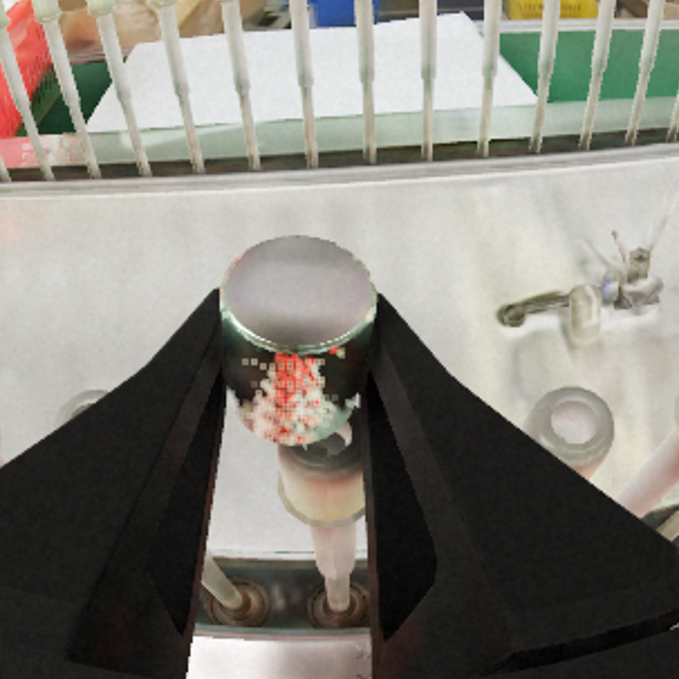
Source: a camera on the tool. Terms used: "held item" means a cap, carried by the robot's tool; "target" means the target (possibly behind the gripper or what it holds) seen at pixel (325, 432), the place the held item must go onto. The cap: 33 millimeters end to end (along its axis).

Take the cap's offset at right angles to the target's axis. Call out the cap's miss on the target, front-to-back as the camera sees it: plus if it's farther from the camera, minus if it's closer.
+9.0 mm
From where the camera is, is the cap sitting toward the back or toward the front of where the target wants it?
back
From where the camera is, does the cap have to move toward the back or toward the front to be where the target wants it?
front
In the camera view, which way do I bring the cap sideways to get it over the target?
To the right
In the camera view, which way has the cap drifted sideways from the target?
To the left
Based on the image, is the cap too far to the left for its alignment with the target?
Yes
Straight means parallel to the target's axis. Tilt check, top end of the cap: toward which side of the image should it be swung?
Left
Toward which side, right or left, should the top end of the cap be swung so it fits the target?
left
